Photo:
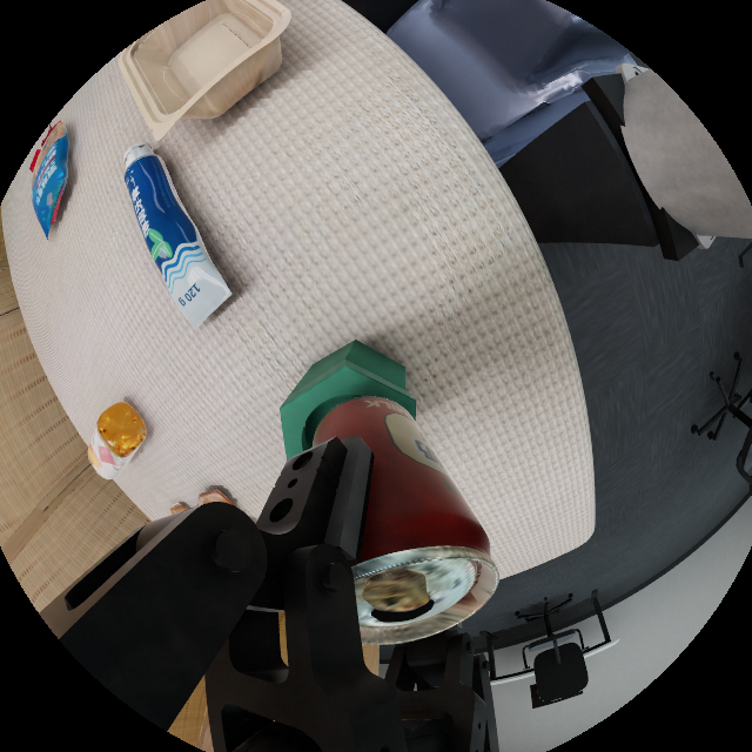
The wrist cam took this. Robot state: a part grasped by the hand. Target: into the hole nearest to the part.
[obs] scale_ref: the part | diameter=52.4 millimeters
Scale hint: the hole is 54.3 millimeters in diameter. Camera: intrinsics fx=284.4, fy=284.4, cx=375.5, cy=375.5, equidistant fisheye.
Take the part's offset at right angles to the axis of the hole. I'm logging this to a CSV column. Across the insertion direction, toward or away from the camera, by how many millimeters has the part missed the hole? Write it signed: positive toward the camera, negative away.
4.9
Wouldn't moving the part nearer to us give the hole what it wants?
No
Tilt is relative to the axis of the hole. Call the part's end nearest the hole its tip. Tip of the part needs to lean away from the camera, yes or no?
Yes
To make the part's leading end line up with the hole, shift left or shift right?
left
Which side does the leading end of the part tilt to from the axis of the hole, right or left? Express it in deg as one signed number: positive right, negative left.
-1
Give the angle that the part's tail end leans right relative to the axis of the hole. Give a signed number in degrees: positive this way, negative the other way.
1
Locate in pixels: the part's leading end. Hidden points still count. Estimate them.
(366, 445)
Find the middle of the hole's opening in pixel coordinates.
(350, 442)
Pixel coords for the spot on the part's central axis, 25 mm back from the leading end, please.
(373, 475)
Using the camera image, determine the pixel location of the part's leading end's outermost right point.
(418, 437)
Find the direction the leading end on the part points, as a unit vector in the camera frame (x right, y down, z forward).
[-0.14, -0.27, 0.95]
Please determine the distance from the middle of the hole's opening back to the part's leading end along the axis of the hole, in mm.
18.9 mm
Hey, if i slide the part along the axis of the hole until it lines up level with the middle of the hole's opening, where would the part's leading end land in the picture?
(363, 432)
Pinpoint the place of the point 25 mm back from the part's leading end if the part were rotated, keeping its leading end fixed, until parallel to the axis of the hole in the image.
(372, 470)
